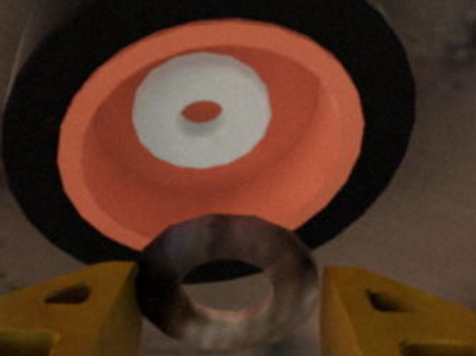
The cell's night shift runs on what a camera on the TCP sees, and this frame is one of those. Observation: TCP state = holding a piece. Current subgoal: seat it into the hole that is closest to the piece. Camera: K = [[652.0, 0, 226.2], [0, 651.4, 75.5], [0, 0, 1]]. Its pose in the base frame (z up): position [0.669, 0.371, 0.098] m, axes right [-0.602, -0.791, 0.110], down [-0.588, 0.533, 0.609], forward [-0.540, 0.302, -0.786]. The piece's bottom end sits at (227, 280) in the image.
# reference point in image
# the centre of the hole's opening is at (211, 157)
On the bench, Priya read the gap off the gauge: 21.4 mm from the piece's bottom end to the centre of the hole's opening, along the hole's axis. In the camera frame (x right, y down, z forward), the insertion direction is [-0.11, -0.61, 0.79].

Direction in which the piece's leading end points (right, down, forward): [0.02, -0.53, 0.85]
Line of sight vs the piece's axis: 49°
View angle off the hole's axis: 45°
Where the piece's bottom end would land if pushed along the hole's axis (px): (213, 171)
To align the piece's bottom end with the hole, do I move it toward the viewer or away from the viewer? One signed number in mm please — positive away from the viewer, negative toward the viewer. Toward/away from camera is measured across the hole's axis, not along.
-4
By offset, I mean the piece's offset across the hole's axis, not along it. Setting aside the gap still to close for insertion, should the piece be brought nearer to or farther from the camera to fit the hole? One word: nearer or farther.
nearer
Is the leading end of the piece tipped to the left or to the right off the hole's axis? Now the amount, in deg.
7° right
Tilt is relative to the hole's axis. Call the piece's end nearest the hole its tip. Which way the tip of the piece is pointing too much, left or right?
It points too much to the right.
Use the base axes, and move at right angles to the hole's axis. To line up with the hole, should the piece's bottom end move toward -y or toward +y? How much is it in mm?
2 mm -y
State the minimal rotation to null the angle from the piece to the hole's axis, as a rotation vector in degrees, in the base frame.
[2, -9, 0]
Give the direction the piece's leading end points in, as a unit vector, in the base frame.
[-0.16, -0.04, -0.99]
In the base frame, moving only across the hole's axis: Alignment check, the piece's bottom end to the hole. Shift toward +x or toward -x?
+x
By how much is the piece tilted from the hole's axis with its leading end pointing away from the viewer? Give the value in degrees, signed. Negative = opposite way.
7
